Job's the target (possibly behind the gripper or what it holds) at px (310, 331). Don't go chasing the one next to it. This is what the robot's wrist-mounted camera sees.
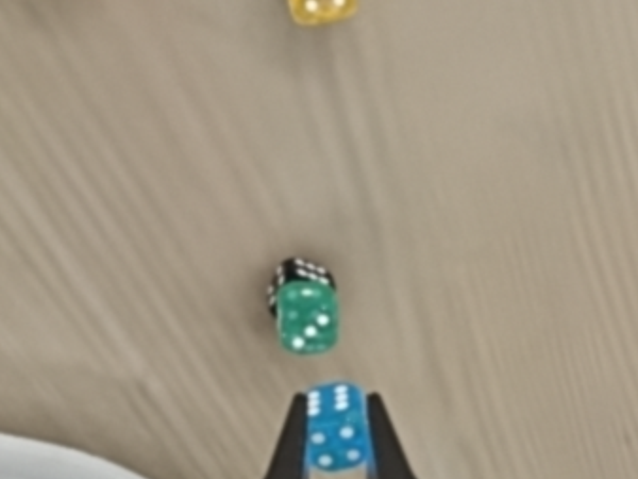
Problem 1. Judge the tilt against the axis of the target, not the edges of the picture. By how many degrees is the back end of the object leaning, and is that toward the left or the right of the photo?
6°, toward the left.
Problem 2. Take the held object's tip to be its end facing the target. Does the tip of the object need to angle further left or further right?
Further left
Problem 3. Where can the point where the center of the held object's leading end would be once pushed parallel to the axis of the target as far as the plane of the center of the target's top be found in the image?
x=318, y=339
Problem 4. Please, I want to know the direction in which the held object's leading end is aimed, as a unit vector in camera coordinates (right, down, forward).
[-0.11, -0.58, 0.81]
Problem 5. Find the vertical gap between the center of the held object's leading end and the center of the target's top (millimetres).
30.0
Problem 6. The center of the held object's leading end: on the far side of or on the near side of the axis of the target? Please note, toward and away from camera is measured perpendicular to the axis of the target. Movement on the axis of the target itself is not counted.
Far side
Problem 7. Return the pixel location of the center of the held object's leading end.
x=334, y=408
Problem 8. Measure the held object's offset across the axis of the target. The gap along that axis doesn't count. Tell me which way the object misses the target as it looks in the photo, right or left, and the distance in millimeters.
Right, 1.6 millimeters
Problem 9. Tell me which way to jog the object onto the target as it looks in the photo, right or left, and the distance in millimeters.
Left, 1.6 millimeters
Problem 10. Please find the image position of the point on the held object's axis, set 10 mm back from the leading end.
x=335, y=435
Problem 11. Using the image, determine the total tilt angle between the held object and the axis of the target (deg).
7
